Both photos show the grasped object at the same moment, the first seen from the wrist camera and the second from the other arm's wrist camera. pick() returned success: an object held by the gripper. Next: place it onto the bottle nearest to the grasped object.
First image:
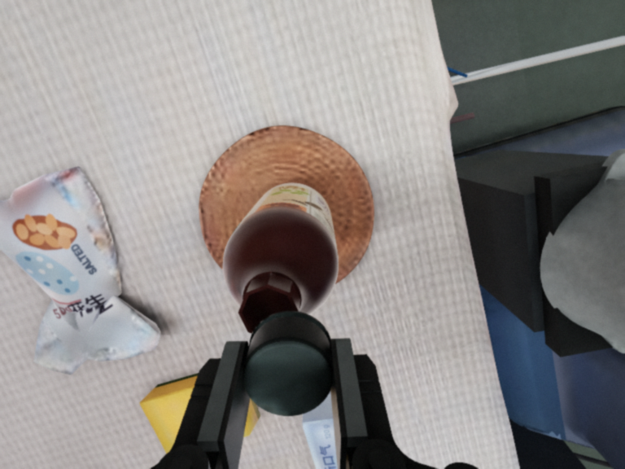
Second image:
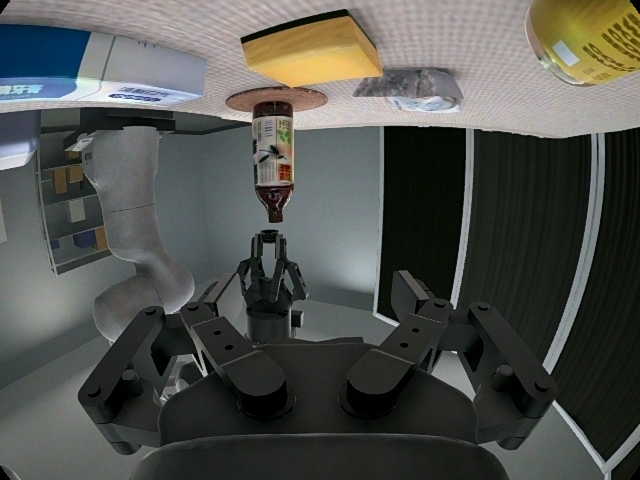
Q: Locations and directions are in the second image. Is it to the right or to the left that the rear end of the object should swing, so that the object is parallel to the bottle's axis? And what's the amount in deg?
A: right, 1°
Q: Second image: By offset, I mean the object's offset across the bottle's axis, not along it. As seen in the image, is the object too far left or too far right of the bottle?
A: Too far left
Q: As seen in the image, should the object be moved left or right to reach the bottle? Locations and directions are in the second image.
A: Right
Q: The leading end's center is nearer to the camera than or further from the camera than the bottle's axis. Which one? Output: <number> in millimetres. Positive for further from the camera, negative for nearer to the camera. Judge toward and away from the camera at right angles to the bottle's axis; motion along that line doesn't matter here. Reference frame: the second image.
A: -3.5
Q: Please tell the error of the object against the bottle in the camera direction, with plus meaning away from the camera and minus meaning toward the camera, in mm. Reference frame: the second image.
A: -3.5 mm
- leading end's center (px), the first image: (290, 348)
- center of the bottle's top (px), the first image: (268, 312)
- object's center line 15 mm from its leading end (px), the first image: (288, 374)
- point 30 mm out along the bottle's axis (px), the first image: (256, 356)
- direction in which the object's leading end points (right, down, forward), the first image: [-0.01, -0.27, 0.96]
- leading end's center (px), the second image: (269, 231)
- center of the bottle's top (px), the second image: (275, 221)
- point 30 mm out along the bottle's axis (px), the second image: (276, 239)
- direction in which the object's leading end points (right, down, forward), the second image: [0.00, -0.97, -0.25]
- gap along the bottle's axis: 14.3 mm
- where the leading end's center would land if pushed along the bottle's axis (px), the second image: (268, 222)
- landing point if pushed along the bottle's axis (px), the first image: (292, 328)
